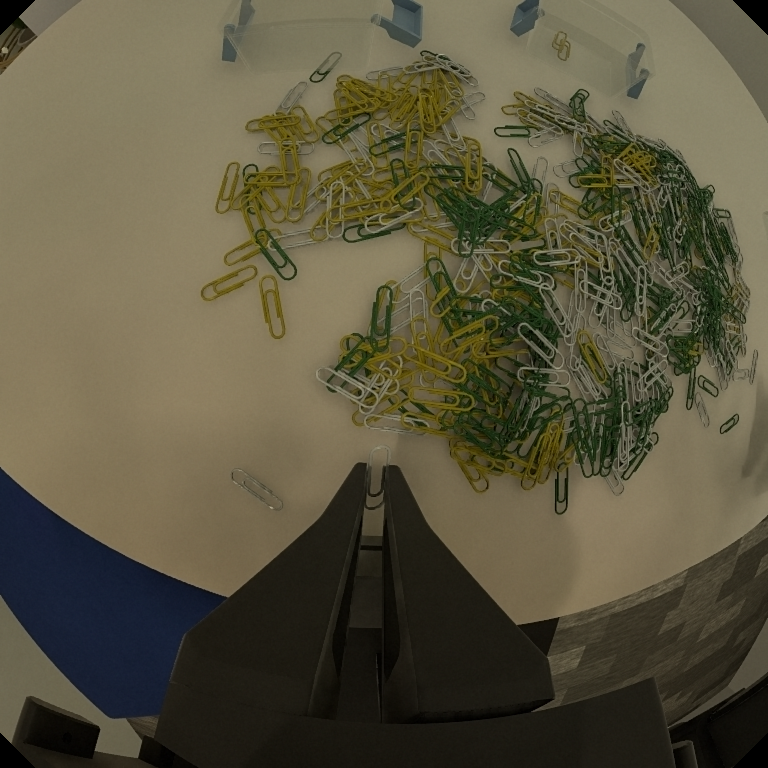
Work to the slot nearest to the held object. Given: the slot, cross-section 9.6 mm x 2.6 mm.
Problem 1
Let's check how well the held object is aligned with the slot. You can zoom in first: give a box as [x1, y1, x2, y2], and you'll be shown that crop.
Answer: [300, 410, 450, 560]
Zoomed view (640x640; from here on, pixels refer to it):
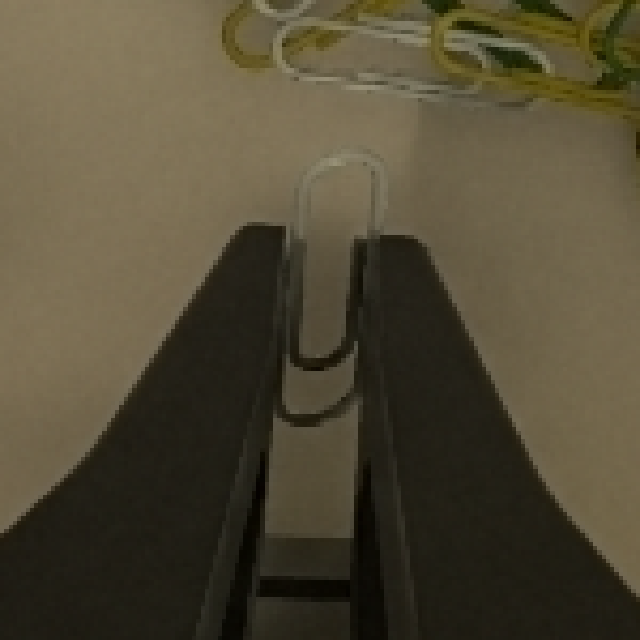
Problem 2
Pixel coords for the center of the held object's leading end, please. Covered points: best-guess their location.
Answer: (315, 423)
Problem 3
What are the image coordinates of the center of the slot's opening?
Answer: (295, 588)
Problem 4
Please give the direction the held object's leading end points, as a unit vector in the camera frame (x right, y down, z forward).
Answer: [-0.07, 0.85, 0.52]
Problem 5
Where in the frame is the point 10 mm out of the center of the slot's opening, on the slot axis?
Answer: (301, 506)
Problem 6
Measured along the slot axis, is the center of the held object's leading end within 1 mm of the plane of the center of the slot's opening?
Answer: No
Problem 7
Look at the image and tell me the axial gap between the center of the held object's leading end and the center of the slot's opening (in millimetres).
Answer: 15.8
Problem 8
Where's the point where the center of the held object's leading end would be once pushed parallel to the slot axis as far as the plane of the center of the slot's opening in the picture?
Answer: (305, 558)
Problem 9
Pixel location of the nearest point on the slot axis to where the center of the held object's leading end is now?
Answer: (305, 453)
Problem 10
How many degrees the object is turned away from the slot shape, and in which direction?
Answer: 18° counterclockwise
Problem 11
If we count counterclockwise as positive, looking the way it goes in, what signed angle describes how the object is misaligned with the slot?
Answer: 18°
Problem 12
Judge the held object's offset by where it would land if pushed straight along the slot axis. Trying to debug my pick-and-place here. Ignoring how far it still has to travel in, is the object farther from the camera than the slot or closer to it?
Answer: Farther
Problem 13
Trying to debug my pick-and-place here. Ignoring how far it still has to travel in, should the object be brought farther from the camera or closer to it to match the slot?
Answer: Closer
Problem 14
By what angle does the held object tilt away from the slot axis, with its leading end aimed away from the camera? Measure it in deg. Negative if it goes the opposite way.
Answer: 10
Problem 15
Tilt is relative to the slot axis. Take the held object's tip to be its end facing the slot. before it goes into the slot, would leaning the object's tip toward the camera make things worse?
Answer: no
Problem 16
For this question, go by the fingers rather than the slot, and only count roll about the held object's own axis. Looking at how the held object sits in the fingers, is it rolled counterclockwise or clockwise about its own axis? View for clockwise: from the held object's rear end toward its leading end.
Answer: Counterclockwise
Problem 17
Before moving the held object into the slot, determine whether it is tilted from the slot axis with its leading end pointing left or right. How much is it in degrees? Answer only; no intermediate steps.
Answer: 0°
